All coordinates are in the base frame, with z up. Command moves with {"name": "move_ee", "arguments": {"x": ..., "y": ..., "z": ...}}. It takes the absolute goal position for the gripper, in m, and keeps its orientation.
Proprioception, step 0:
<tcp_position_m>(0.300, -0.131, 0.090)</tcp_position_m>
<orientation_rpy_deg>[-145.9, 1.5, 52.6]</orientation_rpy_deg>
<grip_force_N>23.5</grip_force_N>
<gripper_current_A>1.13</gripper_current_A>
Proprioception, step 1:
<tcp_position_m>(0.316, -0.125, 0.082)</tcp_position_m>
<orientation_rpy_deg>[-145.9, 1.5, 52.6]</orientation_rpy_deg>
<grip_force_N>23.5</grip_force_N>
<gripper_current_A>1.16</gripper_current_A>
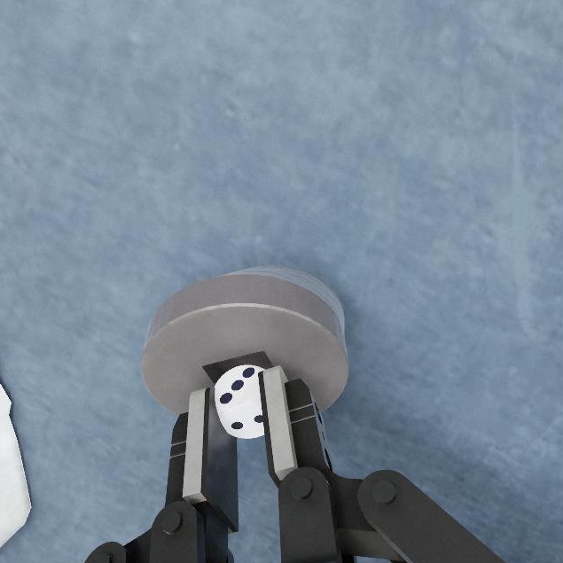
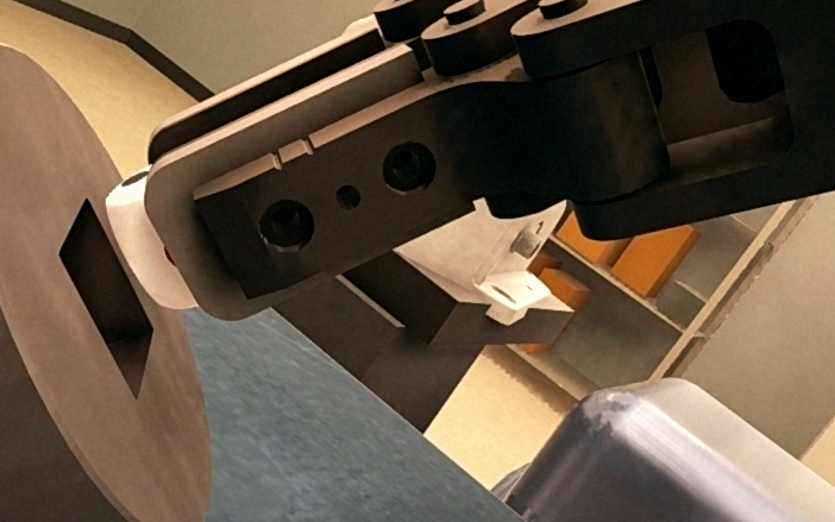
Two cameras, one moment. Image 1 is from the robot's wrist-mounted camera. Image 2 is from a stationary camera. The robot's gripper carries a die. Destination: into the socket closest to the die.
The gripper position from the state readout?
(0.316, -0.125, 0.082)
